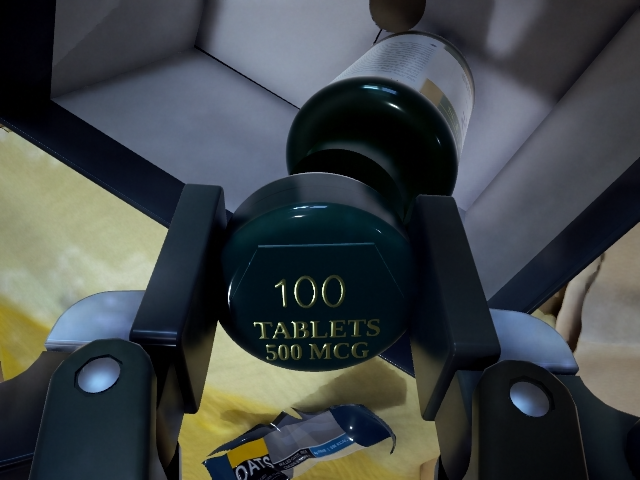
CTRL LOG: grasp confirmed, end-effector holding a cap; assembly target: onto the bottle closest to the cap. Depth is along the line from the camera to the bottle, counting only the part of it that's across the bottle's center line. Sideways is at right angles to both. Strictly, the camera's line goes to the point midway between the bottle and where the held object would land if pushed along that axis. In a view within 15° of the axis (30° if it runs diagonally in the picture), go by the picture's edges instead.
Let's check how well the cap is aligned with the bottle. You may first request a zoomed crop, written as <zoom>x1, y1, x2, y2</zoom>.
<zoom>150, 90, 490, 430</zoom>
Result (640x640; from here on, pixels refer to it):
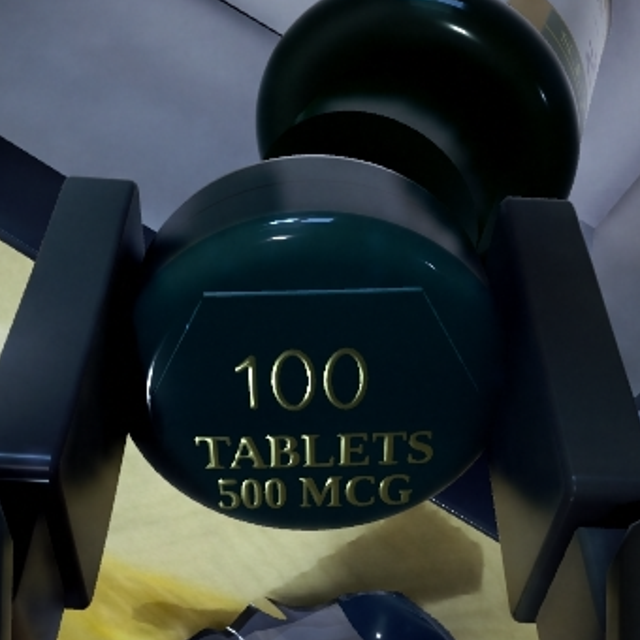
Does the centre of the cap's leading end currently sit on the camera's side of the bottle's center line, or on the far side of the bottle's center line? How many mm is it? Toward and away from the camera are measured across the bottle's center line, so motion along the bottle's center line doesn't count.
far side, 0.2 mm
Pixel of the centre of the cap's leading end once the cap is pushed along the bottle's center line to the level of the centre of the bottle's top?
(364, 224)
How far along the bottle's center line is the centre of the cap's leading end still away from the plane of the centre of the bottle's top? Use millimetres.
21.1 mm
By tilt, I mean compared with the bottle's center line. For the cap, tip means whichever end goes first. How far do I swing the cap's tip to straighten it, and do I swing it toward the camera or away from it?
10.6°, toward the camera
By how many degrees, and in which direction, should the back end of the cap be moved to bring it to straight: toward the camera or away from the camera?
10.6°, away from the camera
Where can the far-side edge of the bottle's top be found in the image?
(313, 299)
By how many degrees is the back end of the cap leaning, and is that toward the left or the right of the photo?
18.1°, toward the right.
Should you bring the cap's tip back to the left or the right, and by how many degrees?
The right, 18.1°
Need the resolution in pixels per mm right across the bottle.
7.6
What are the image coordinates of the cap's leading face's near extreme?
(389, 166)
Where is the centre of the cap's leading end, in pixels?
(311, 312)
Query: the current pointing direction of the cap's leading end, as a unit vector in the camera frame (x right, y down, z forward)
[-0.03, -0.53, 0.85]
